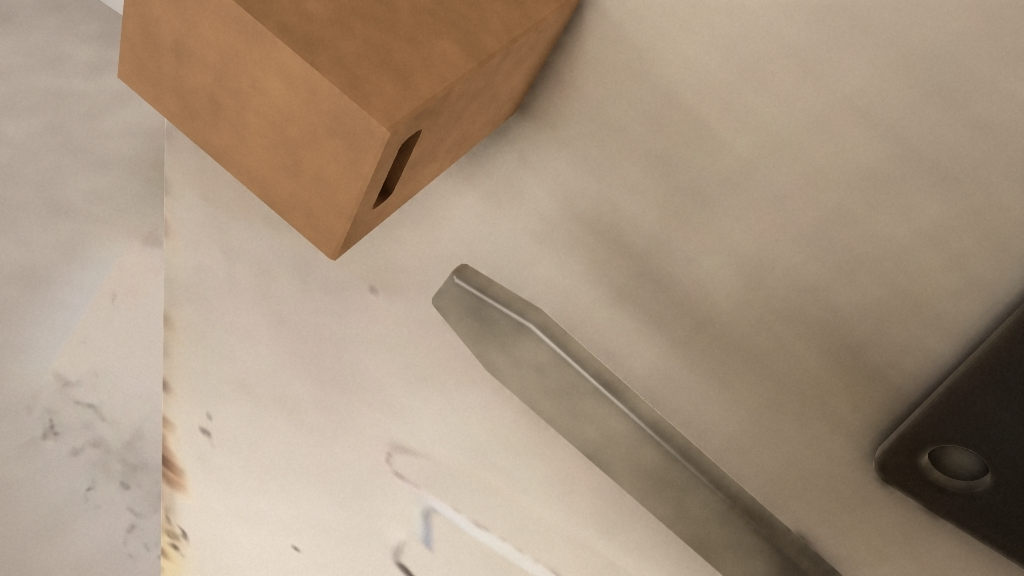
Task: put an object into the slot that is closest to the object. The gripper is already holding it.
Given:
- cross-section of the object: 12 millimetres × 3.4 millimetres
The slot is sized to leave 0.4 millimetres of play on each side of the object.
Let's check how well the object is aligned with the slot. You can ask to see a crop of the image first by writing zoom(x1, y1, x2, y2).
zoom(250, 76, 750, 576)
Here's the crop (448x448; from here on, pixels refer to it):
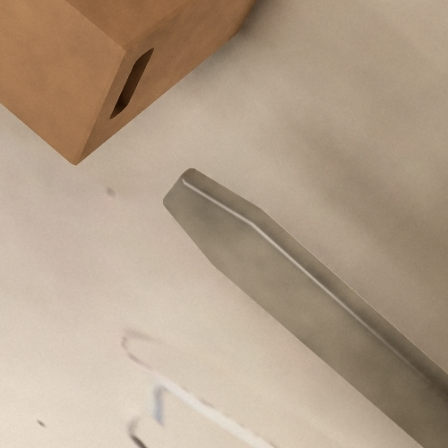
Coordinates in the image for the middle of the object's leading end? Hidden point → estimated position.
(174, 183)
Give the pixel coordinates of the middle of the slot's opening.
(131, 84)
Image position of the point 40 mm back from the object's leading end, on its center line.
(405, 384)
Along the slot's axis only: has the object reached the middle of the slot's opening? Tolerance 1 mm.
no
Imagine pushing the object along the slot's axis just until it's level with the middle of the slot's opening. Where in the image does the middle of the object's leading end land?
(104, 123)
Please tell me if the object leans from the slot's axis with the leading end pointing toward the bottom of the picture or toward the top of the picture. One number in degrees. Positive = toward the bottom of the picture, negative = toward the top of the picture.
-1
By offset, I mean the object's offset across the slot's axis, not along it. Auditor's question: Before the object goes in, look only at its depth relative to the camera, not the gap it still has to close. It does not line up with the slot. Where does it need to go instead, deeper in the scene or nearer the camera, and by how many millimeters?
Nearer the camera, 2.7 mm
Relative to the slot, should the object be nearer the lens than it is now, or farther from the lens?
Nearer
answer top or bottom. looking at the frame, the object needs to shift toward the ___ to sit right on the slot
top
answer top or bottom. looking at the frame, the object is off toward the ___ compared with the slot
bottom
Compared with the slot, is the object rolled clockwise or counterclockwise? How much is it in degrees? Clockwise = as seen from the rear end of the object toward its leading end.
clockwise, 4°
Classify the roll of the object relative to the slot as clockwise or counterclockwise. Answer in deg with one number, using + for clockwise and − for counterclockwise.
4
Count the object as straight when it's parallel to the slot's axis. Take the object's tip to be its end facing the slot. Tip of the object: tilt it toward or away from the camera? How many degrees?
Away, 4°
